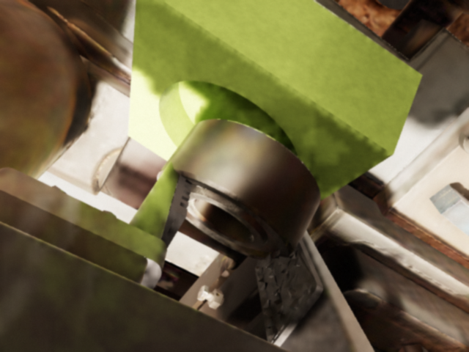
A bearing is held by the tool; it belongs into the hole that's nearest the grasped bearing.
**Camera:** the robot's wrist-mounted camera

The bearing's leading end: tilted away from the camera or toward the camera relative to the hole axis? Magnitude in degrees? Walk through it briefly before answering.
Leading end at [253, 169]
20 mm back along its center line: [223, 216]
If it were straight, that would be at [225, 215]
The difference has a component of 1.7 px away from the camera
At about 1.17 px/mm, that's 1.7 / 1.17 = 1.5 mm
Its back end leans asin(1.5 / 20) = 4° that way, so its leading end points toward the camera
Final answer: toward, 4 degrees
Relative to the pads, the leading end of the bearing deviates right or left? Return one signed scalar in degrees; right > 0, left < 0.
+8
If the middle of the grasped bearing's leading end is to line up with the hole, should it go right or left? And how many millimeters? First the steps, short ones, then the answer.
Leading end at [253, 169], hole at [225, 145]
Gap along the axis ≈ 2.8 mm
Pushed straight in, it lands at [256, 163]
Its miss has a component of 36.0 px right
Scale that way ≈ 2.87 px/mm
Offset = 36.0 / 2.87 = 12.5 mm
Final answer: left, 12.5 mm
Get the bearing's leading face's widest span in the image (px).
147 px
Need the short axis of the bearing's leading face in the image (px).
66 px
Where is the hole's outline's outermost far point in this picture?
[209, 175]
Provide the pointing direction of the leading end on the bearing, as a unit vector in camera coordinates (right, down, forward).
[0.50, -0.77, 0.40]
